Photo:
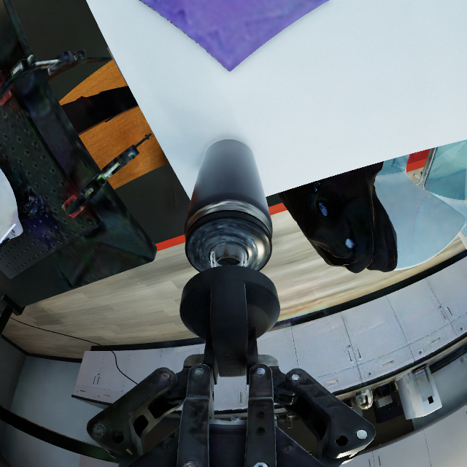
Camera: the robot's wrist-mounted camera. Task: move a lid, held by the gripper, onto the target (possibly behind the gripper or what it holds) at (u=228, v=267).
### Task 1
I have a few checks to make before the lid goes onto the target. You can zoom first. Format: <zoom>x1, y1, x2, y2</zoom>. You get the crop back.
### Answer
<zoom>130, 220, 320, 410</zoom>
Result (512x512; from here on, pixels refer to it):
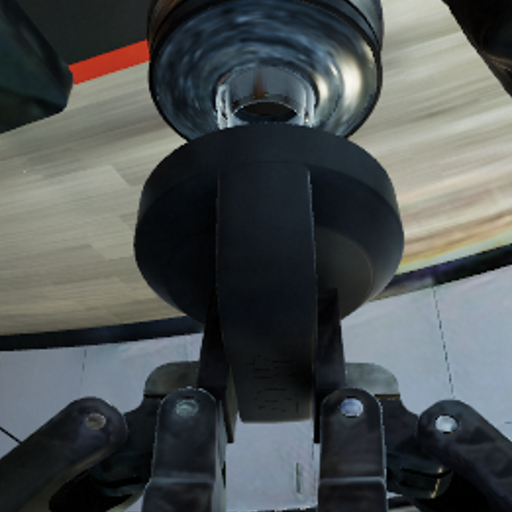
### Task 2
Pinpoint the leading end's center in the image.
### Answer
[268, 220]
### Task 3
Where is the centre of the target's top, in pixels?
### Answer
[265, 129]
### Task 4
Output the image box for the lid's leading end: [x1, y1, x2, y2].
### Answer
[139, 121, 396, 292]
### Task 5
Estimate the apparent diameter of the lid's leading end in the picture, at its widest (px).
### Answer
257 px
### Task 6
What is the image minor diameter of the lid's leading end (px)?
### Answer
170 px
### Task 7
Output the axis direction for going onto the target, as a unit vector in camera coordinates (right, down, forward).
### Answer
[-0.02, -0.63, 0.78]
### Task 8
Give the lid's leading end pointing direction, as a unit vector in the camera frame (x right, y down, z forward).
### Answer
[-0.03, -0.53, 0.85]
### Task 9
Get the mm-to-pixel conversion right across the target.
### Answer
3.3
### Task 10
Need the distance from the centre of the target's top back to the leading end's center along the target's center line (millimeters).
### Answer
24.0 mm
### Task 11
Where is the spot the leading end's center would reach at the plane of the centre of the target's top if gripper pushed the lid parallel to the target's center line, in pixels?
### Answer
[267, 157]
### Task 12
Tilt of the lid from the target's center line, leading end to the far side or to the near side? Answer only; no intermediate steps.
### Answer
far side
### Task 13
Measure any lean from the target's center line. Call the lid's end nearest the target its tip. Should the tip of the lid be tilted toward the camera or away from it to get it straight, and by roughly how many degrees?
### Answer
Toward the camera, 7°
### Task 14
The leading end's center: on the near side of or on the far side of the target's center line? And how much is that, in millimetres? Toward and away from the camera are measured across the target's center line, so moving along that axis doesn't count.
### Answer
far side, 13.3 mm
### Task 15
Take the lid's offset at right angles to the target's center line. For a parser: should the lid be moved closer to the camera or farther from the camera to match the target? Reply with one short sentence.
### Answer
It should be moved closer to the camera.
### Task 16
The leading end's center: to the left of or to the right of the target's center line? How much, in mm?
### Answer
right, 0.7 mm
